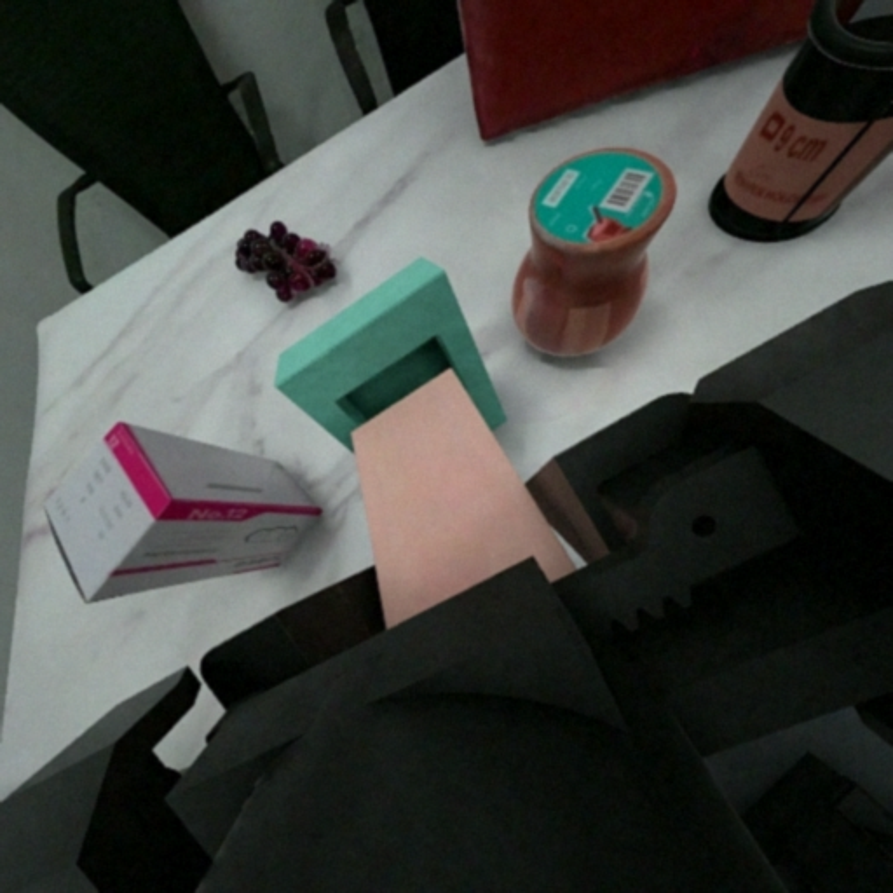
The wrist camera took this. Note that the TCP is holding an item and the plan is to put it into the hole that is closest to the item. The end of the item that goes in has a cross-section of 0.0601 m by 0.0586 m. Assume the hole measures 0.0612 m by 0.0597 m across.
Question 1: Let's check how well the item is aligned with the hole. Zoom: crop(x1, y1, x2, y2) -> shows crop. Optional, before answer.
crop(210, 300, 580, 670)
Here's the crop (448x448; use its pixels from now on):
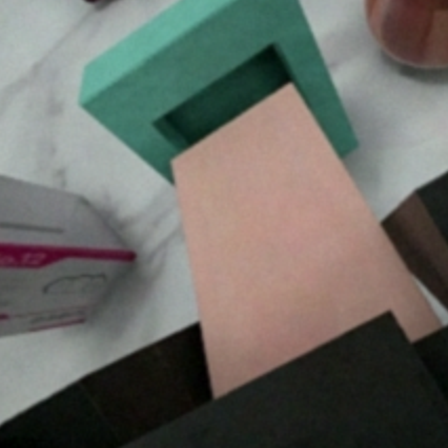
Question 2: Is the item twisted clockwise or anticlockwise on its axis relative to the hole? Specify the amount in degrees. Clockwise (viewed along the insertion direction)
3° anticlockwise
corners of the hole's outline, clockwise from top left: (150, 123), (277, 38), (327, 137), (228, 200)
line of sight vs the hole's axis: 36°
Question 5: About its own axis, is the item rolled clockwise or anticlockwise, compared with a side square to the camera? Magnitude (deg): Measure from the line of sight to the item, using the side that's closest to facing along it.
14° anticlockwise
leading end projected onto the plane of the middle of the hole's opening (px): (258, 149)
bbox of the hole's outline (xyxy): [150, 38, 327, 200]
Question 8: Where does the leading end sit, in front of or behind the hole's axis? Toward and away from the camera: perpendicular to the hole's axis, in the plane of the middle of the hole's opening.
behind
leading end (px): (262, 158)
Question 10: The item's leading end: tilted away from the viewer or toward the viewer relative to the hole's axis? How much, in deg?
7° toward
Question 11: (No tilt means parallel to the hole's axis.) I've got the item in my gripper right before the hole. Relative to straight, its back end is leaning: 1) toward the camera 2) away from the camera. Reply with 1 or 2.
2
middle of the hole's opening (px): (249, 131)
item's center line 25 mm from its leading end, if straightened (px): (280, 193)
